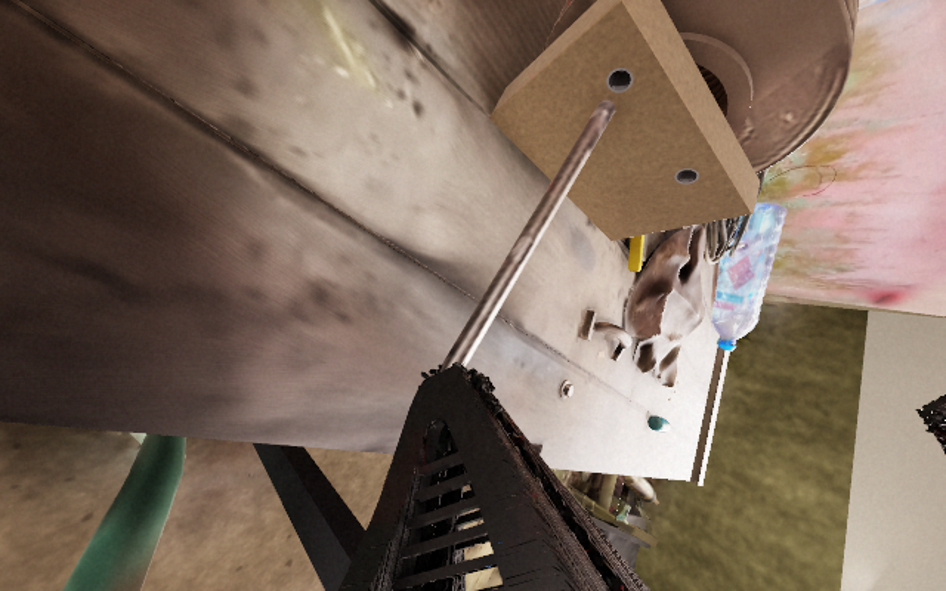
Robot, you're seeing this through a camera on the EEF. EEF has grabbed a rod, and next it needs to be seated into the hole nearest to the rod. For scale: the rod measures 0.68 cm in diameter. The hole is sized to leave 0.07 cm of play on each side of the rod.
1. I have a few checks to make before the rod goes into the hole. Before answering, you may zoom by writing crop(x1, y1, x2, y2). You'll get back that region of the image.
crop(550, 30, 710, 190)
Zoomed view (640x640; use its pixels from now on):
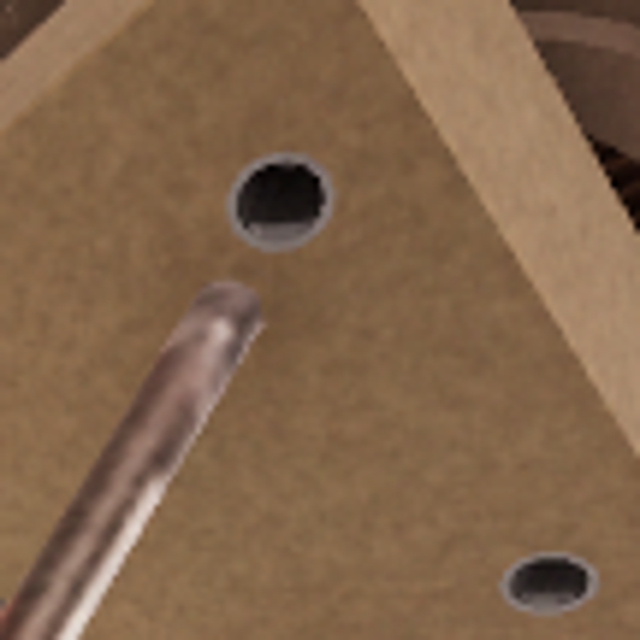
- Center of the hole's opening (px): (279, 203)
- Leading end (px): (226, 312)
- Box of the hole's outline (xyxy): [236, 162, 324, 242]
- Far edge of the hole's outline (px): (263, 241)
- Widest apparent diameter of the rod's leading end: 73 px
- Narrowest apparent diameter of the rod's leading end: 64 px
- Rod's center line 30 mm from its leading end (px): (80, 557)
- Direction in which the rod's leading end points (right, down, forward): [0.51, -0.84, 0.20]
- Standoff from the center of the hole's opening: 20 mm
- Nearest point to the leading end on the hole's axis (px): (219, 347)
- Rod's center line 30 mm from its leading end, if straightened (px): (124, 559)
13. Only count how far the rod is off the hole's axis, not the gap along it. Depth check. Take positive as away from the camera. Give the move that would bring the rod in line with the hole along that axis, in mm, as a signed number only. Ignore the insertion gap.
+4
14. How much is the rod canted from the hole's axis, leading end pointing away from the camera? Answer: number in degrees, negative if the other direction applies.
-3
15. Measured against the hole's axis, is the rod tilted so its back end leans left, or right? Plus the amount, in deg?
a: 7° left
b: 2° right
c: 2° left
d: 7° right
a
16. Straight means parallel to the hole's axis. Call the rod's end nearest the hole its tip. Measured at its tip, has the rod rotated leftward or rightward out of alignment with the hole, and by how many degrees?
Rightward, 7°
